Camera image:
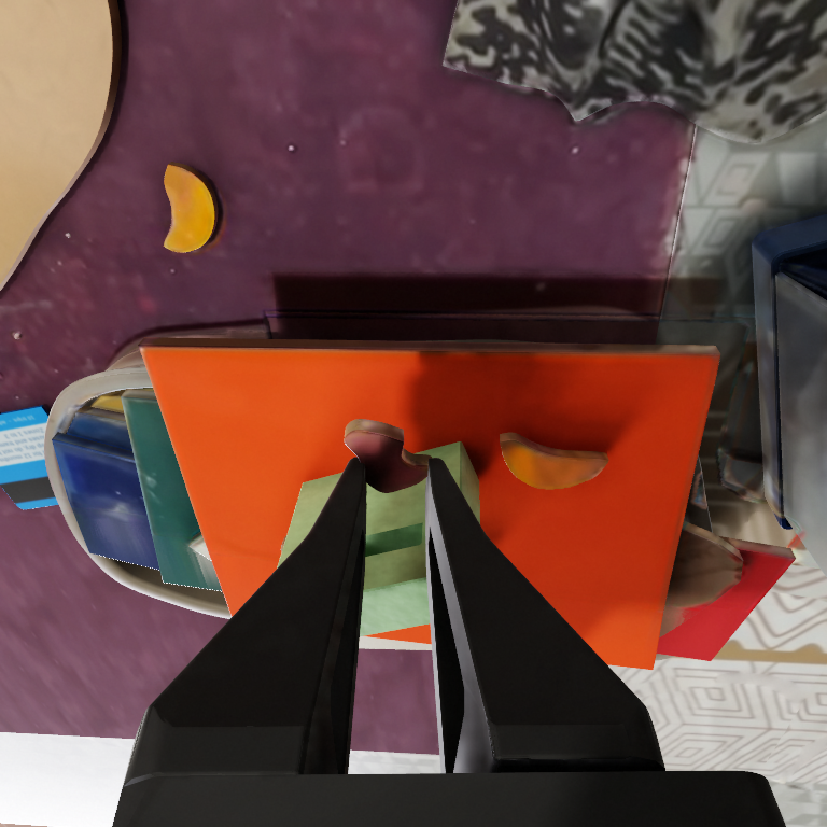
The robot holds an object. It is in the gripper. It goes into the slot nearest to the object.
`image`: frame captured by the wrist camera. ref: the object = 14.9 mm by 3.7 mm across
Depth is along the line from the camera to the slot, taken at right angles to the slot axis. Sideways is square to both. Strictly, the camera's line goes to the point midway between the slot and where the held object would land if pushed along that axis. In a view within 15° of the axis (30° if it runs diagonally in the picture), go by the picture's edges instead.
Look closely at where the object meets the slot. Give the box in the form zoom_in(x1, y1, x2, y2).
zoom_in(280, 300, 620, 640)
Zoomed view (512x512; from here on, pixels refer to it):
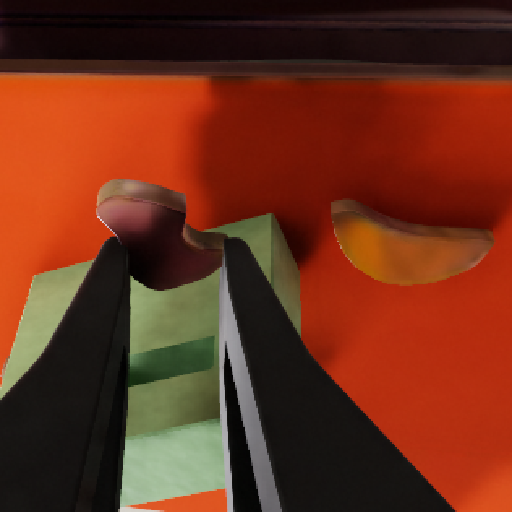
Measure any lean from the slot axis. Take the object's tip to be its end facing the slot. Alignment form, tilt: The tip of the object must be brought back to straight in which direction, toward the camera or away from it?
The tip must be brought back 6° toward the camera.
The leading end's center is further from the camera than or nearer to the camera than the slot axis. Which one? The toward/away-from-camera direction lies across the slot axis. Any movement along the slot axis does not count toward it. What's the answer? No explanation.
nearer
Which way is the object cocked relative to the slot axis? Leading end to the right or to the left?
right
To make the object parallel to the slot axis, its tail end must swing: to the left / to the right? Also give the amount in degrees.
11 degrees right
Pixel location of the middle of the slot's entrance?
(162, 363)
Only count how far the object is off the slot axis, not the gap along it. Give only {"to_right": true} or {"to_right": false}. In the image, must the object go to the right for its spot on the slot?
{"to_right": false}
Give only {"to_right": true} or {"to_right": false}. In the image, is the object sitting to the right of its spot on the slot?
{"to_right": true}
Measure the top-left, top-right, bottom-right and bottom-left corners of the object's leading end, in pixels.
(158, 277), (228, 250), (229, 270), (158, 296)
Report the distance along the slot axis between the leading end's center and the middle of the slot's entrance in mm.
21 mm
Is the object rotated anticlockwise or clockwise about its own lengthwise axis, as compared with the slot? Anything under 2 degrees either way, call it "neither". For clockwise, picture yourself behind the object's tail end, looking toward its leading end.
neither
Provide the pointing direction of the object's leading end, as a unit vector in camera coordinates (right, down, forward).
[0.49, 0.61, 0.63]
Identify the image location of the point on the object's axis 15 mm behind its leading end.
(140, 215)
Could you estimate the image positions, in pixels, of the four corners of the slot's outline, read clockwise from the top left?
(115, 358), (215, 335), (212, 368), (109, 391)
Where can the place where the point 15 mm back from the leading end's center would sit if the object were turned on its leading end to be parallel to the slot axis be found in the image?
(153, 197)
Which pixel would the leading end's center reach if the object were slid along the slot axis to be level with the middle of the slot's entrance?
(242, 365)
